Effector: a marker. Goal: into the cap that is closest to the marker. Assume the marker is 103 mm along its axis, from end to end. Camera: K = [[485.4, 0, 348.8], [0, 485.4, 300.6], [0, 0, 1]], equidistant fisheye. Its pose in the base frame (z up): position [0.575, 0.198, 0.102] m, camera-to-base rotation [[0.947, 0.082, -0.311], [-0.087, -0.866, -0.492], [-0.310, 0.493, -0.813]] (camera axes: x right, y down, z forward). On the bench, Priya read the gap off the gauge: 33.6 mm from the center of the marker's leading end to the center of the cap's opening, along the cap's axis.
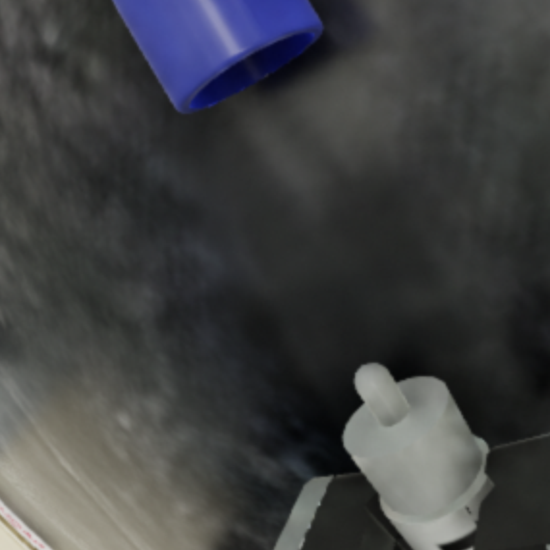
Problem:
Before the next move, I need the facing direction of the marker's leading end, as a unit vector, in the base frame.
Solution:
[-0.45, 0.89, -0.01]
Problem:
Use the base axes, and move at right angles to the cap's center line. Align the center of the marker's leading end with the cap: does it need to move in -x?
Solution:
no
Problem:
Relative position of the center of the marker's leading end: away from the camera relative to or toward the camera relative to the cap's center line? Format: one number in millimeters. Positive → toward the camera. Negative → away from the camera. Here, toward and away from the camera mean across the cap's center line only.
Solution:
4.8
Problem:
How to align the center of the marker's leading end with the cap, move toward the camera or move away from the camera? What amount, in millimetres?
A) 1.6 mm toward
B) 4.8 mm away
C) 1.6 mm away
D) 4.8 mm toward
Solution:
B
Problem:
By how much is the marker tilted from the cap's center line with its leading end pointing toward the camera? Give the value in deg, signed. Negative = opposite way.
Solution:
-1
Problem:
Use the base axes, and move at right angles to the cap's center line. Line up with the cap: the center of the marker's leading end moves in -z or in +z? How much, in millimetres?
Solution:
-z, 7.2 mm
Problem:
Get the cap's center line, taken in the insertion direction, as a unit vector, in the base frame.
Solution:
[-0.43, 0.90, 0.01]
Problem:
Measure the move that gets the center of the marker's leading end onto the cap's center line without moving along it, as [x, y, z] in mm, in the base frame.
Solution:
[2.5, 1.3, -7.2]
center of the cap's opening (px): (251, 70)
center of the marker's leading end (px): (363, 366)
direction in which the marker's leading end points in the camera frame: [-0.50, -0.82, -0.29]
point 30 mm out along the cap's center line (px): (386, 299)
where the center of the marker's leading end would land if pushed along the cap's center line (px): (195, 94)
